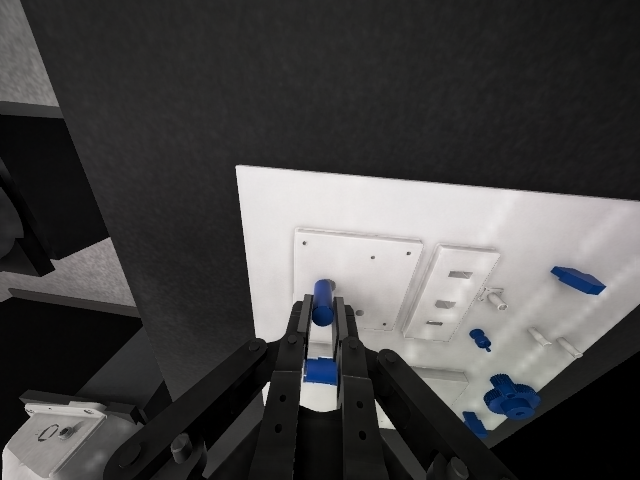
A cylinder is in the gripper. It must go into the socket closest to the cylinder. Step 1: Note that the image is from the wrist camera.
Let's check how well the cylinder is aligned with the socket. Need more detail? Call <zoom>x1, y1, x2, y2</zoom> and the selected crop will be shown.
<zoom>270, 240, 390, 360</zoom>
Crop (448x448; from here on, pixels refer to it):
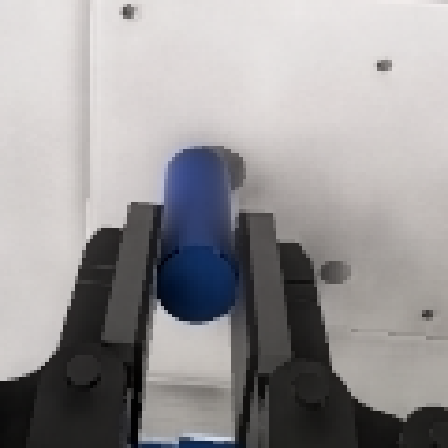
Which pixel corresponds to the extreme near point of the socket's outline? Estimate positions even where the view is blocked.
[214, 145]
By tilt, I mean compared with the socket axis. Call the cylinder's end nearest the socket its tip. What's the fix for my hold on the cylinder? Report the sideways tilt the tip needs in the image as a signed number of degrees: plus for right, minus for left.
2°
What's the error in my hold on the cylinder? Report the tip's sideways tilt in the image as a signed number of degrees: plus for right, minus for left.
-2°
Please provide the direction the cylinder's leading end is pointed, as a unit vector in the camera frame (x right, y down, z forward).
[0.01, -0.18, 0.98]
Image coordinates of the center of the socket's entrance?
[212, 171]
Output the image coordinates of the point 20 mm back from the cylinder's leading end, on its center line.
[196, 213]
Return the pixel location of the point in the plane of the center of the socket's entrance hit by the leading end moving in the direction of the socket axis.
[198, 160]
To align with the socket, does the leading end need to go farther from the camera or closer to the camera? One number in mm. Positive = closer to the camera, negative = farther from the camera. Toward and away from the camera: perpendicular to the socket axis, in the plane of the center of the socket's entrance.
-3.7
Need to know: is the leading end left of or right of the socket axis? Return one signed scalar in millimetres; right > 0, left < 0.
-3.9
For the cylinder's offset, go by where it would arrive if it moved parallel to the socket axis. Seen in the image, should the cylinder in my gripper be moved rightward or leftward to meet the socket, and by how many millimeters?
Rightward, 3.9 mm
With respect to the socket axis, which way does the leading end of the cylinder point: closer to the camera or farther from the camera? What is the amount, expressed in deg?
18 degrees farther
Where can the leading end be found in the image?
[196, 176]
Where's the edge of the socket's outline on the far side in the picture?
[211, 197]
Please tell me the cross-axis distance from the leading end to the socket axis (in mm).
5.4
